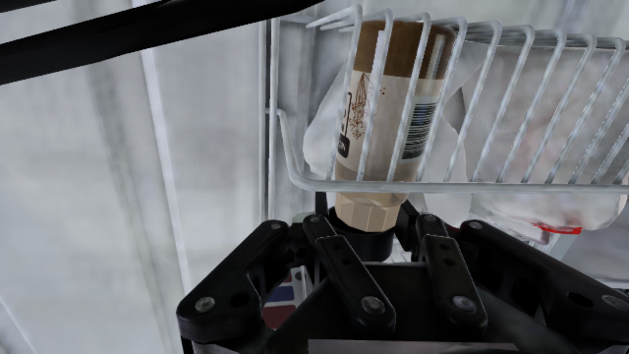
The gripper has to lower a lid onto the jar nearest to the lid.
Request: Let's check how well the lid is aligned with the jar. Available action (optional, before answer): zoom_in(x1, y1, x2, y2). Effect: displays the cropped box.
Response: zoom_in(290, 150, 430, 290)
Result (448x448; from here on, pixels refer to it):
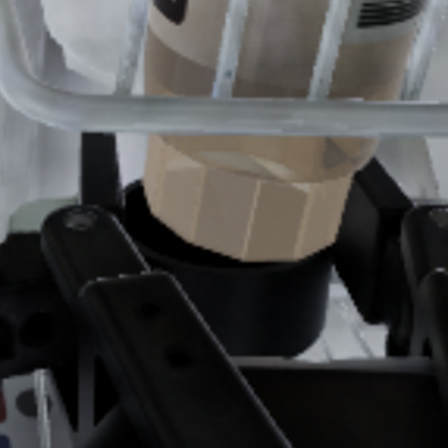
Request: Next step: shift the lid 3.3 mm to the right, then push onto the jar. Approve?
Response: Not yet. Swing the lid's rear end 7.6 degrees to the left and 6.2 degrees away from the viewer, pivoting on its leading end. Then make that move, and push it straight on.
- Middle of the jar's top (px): (240, 200)
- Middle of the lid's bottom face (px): (219, 214)
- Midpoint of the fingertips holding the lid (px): (209, 166)
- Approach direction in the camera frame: [0.09, -0.89, -0.45]
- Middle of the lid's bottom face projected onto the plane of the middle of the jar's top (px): (223, 196)
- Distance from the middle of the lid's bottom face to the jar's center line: 3.3 mm
